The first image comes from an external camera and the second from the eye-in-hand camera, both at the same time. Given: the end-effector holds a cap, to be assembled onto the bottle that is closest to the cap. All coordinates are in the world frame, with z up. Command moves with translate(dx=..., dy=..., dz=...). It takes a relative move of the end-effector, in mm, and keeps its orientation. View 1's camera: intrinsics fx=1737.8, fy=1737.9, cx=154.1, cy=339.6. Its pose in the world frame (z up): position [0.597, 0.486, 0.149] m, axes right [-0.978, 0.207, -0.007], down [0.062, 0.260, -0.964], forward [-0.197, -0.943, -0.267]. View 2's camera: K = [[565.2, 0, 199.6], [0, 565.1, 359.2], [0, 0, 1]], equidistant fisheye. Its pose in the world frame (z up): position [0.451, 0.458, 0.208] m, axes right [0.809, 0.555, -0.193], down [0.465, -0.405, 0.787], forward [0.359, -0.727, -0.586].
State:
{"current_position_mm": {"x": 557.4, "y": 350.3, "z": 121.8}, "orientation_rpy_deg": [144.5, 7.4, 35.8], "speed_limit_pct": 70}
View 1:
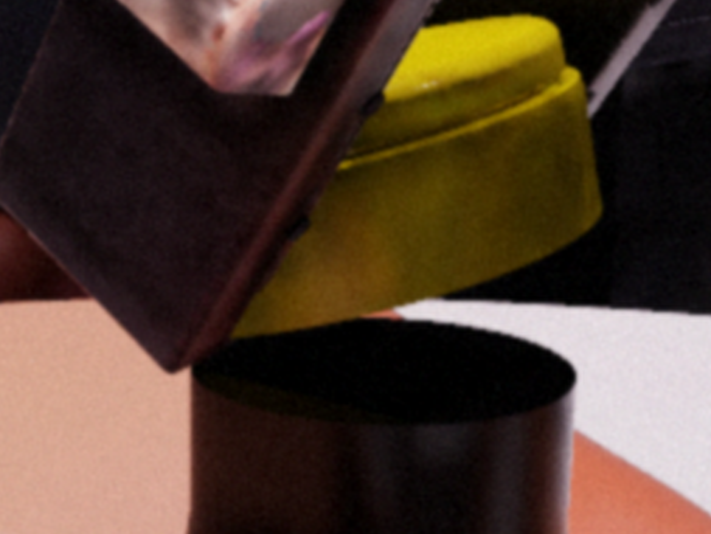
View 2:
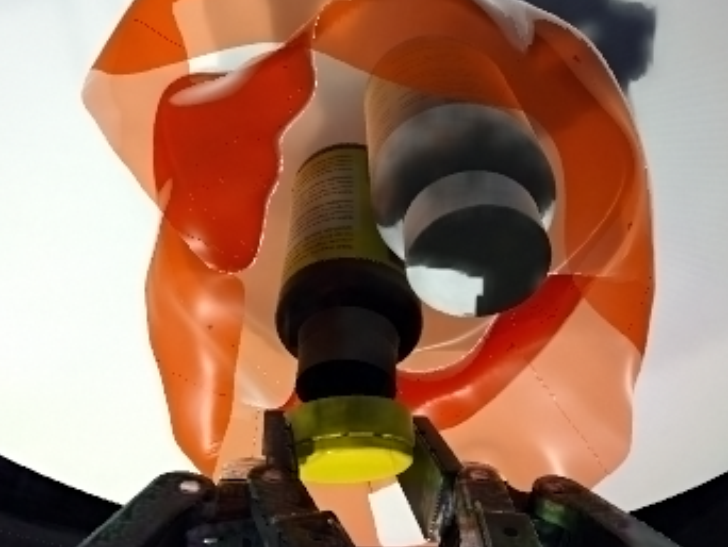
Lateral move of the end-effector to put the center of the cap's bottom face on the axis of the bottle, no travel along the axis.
translate(dx=-2.0, dy=1.3, dz=0.0)

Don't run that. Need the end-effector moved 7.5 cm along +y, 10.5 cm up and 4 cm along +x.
translate(dx=40.0, dy=75.0, dz=105.0)
